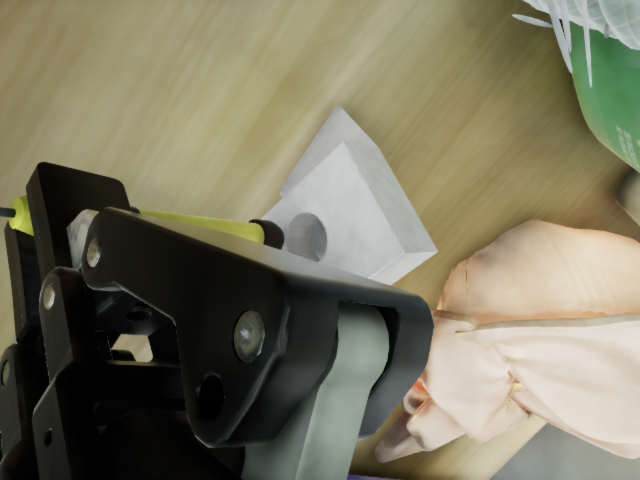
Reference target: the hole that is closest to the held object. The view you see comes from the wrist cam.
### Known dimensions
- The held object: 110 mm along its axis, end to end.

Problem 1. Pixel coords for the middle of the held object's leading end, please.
[273, 239]

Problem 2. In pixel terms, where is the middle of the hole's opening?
[306, 239]

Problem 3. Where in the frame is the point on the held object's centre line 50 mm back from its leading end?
[151, 220]

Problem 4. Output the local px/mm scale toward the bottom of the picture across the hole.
3.0

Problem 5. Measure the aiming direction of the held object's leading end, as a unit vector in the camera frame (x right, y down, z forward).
[0.60, 0.10, 0.79]

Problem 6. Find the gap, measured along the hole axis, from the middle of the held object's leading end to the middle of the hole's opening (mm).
5.8 mm

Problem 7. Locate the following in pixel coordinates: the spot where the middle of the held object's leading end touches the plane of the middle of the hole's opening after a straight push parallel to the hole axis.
[284, 239]

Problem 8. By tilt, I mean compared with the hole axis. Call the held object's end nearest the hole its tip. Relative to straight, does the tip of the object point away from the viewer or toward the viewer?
away

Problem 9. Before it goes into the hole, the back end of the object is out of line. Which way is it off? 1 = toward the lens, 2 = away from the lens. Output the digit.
1

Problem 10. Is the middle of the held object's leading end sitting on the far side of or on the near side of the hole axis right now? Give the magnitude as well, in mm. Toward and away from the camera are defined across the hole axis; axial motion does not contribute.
far side, 9.7 mm

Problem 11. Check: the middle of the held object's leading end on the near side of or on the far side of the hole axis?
far side

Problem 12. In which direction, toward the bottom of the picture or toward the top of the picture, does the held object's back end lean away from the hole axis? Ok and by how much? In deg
up, 6.5°

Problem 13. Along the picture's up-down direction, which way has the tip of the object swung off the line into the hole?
Downward
